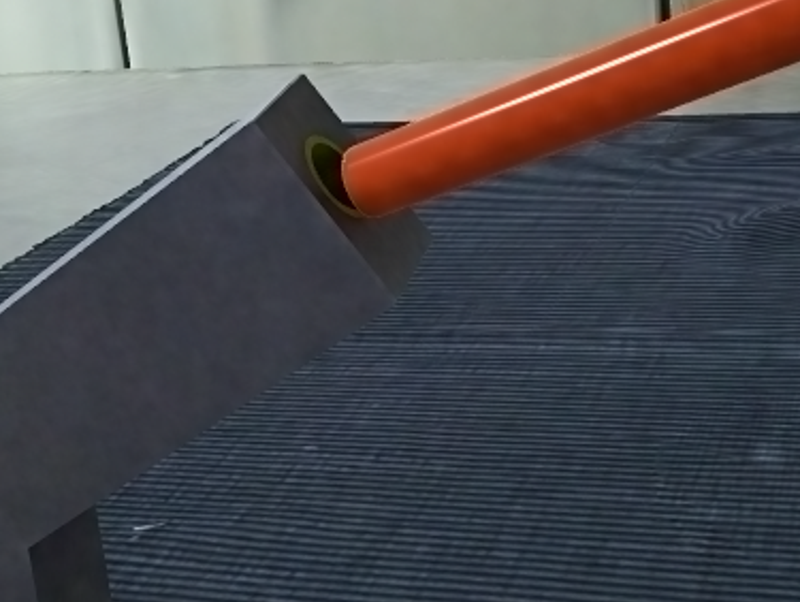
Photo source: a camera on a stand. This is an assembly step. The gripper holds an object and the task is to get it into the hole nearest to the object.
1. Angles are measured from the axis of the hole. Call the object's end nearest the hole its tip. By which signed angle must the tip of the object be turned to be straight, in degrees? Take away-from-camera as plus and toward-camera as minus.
-6°

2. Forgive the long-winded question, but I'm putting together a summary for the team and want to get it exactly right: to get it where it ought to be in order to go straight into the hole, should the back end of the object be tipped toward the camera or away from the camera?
Away

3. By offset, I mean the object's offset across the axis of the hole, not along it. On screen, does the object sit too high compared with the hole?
No

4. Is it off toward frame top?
No

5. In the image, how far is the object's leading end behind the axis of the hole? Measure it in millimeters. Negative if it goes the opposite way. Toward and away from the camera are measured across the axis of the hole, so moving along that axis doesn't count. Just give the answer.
-3.6

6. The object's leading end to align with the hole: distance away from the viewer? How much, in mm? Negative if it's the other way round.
3.6

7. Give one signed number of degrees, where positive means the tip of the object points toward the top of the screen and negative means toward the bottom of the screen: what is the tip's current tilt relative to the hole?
12

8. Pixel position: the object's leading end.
(363, 183)

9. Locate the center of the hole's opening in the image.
(338, 176)

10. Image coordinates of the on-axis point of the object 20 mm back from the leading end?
(517, 123)

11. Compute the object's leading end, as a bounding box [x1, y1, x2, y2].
[340, 147, 384, 219]

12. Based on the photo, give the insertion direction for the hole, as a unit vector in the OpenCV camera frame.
[-0.74, 0.53, 0.41]

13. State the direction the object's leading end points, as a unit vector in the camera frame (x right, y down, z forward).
[-0.81, 0.31, 0.50]

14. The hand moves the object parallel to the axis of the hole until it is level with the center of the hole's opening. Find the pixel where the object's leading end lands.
(338, 200)
